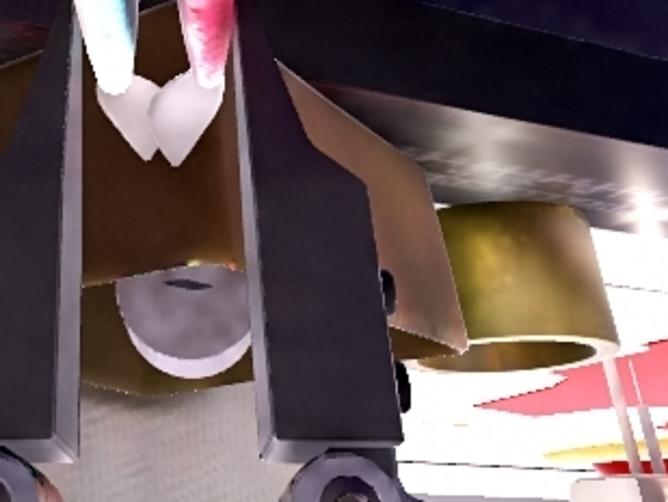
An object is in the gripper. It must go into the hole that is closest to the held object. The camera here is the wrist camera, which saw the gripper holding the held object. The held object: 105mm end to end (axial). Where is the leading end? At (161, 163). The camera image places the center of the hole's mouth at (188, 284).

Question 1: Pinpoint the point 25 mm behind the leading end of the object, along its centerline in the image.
(157, 105)
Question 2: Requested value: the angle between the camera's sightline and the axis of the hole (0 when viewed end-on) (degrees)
14
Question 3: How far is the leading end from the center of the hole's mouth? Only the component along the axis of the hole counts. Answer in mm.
Hard to tell from nearly end-on: probably 78 to 106 mm. A look from the side would settle it.
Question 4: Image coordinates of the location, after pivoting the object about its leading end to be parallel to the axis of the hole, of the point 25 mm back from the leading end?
(153, 107)
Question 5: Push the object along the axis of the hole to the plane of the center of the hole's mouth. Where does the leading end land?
(179, 286)
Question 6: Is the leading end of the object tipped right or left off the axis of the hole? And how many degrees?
1 deg left
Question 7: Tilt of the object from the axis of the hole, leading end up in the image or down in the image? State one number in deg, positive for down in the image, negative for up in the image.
1
